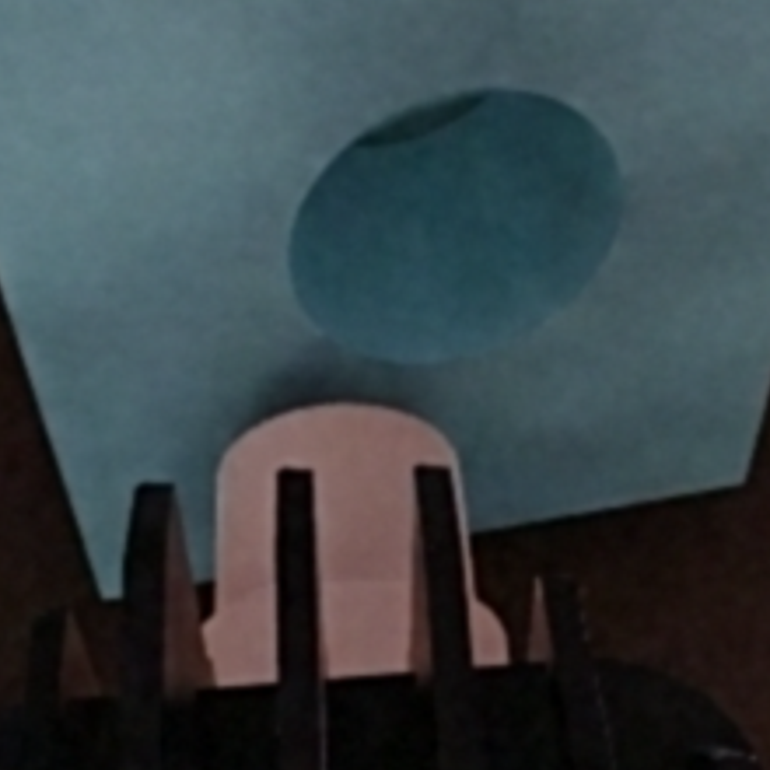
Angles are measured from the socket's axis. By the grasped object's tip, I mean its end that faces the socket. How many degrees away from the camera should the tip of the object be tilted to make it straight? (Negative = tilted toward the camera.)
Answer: 6°
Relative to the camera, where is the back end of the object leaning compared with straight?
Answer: Away from the camera
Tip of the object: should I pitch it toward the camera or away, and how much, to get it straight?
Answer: Away, 6°
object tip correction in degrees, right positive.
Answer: -9
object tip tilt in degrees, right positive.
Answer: 9
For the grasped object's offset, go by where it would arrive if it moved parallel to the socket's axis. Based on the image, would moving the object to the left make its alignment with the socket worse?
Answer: Yes
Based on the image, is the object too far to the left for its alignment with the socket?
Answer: Yes
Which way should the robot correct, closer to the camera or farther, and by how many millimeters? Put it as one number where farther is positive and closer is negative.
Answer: -16.5 mm
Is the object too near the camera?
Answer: No
